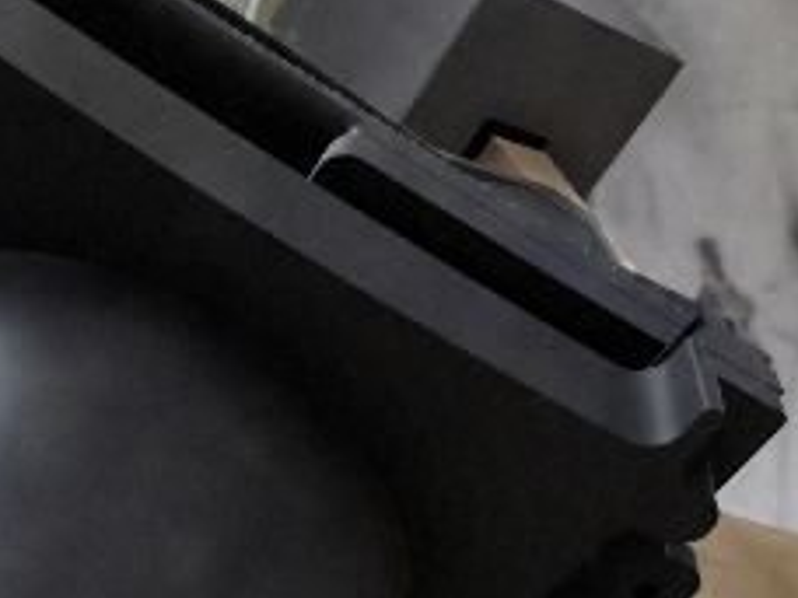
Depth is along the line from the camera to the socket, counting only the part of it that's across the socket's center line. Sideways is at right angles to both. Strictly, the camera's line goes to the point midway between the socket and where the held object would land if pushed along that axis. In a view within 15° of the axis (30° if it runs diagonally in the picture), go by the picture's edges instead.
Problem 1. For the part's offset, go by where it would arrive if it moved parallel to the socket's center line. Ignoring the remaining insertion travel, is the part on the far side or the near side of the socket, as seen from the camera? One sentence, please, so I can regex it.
It is on the far side.
